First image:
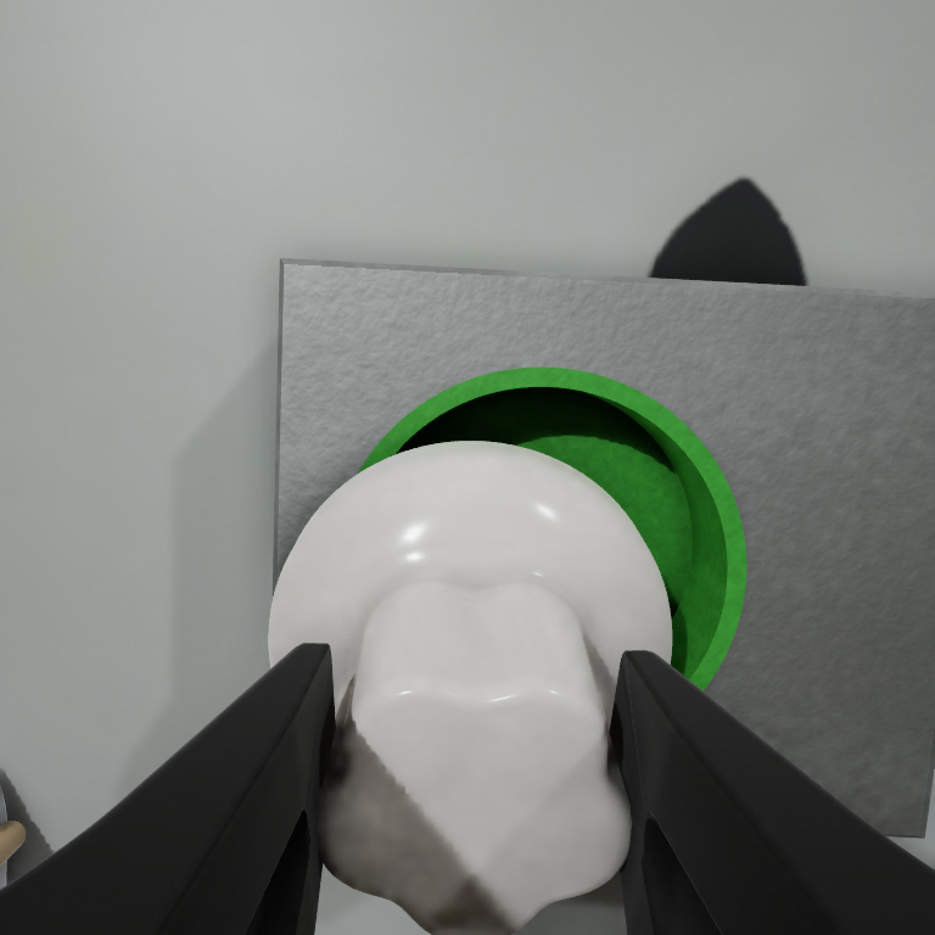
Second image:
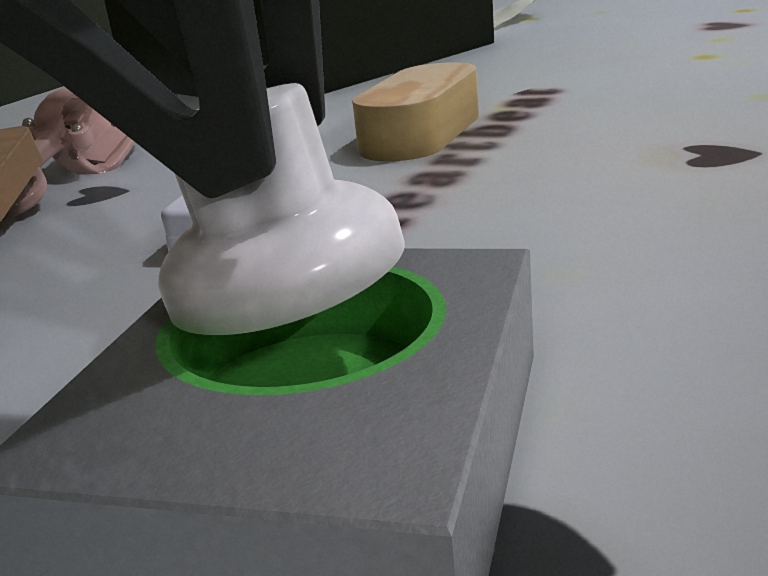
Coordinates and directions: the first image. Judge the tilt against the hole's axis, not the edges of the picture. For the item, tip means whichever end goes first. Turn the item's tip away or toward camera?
away
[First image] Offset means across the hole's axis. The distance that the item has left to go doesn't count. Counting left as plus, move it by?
-10.0 mm
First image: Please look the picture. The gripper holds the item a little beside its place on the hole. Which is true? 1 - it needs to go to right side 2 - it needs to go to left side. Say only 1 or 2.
1
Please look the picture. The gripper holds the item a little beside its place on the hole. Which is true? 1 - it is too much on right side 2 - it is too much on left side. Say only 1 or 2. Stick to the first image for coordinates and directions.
2
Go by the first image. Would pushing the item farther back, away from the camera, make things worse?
Yes
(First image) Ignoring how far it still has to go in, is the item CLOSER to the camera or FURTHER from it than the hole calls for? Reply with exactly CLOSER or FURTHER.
FURTHER
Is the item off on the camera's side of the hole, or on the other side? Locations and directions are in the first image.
the other side
